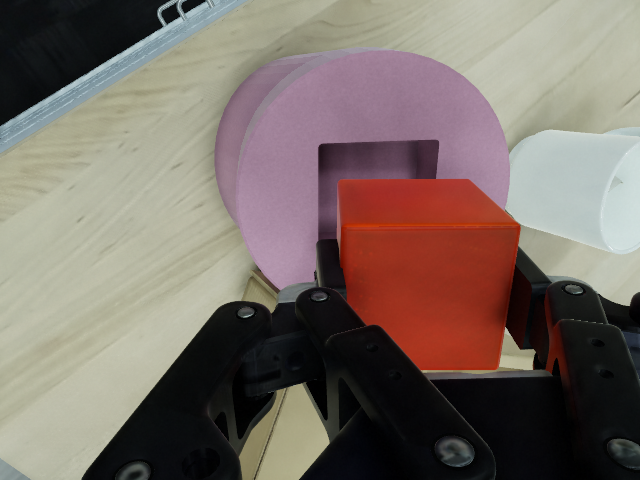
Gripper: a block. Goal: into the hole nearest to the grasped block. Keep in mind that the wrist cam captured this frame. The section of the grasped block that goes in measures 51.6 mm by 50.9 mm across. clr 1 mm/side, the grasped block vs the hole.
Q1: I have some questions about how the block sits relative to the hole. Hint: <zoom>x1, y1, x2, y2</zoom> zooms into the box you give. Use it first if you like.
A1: <zoom>270, 70, 550, 350</zoom>
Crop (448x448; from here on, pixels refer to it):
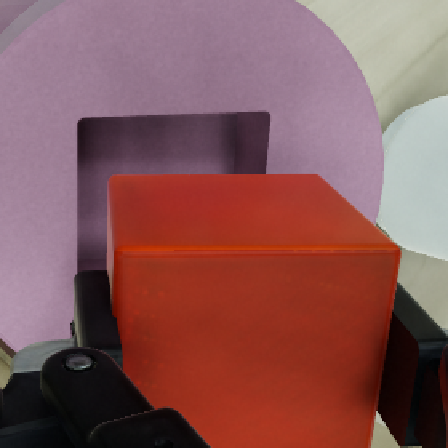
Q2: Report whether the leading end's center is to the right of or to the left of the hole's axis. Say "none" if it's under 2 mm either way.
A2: right
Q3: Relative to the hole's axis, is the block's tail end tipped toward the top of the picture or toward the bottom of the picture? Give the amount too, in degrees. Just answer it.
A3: 2° up
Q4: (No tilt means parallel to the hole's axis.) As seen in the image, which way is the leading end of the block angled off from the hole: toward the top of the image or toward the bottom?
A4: bottom
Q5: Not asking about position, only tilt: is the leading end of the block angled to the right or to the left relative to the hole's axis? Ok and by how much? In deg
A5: 8° right
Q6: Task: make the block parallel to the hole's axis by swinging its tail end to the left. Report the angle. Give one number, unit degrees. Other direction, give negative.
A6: -8
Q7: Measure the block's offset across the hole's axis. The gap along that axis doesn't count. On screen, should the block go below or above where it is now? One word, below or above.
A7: above
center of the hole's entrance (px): (171,207)
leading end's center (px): (208,271)
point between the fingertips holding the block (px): (222,302)
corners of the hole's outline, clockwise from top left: (76,117), (271,110), (254,287), (77,297)
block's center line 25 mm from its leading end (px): (223,313)
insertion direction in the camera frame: [-0.13, -0.40, 0.91]
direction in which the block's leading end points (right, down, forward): [0.02, -0.37, 0.93]
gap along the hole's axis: 29.2 mm
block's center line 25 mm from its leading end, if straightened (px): (239,316)
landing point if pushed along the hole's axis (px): (180,230)
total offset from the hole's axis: 7.5 mm
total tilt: 9°
